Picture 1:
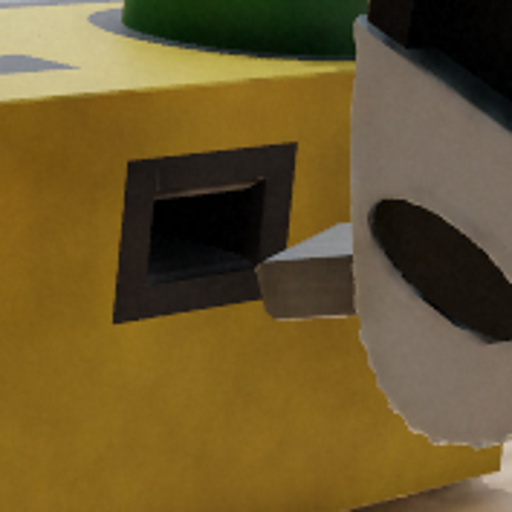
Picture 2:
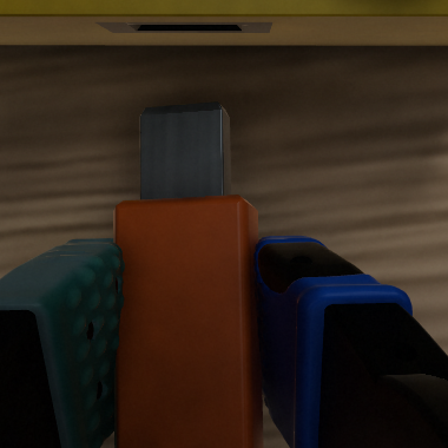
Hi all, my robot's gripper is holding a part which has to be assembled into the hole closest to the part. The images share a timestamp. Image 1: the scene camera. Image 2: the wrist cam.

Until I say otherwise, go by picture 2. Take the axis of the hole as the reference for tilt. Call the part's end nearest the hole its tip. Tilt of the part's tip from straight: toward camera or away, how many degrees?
Away, 15.2°
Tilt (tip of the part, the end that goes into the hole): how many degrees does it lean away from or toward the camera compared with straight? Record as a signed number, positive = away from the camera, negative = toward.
15.2°
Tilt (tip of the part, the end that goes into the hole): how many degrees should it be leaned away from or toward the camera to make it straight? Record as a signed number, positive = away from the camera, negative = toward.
-15.2°
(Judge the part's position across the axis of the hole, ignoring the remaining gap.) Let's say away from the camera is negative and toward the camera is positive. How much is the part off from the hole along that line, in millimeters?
-1.6 mm
